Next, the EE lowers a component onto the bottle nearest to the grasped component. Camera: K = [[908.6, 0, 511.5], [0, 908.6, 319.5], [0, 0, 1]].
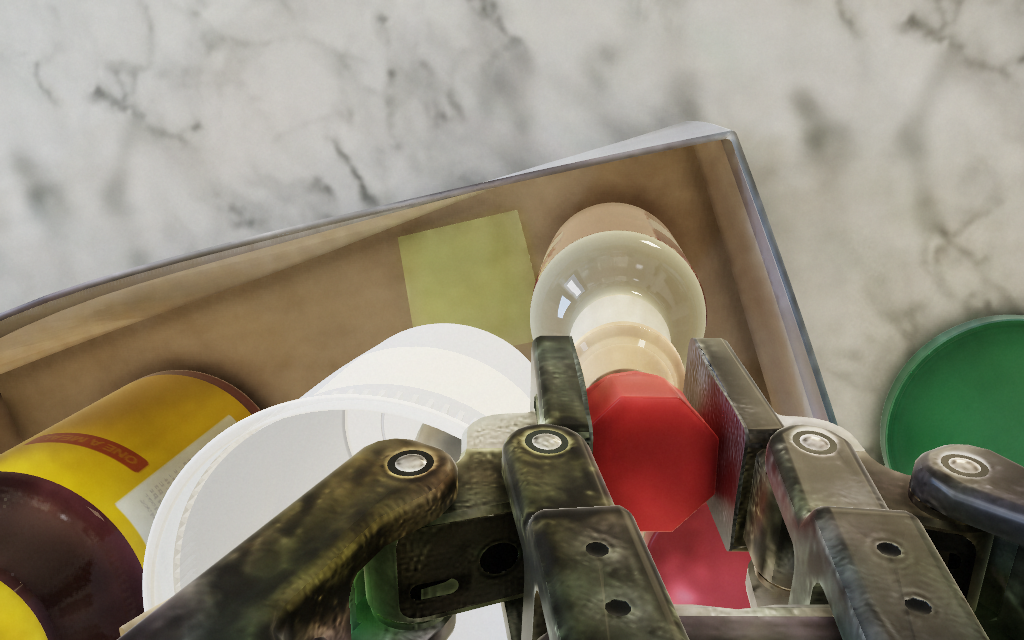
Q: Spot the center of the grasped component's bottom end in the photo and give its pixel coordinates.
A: (631, 436)
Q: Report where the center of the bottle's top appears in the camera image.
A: (625, 413)
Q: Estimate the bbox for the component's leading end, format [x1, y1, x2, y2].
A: [564, 370, 697, 500]
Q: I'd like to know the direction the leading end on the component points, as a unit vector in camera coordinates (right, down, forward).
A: [-0.04, -0.20, 0.98]
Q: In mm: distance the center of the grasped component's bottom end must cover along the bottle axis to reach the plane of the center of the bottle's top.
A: 12.6 mm
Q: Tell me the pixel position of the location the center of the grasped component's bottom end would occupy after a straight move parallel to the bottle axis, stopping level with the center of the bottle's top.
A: (628, 414)
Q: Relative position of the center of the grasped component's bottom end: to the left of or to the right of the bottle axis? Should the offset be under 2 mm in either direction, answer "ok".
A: ok
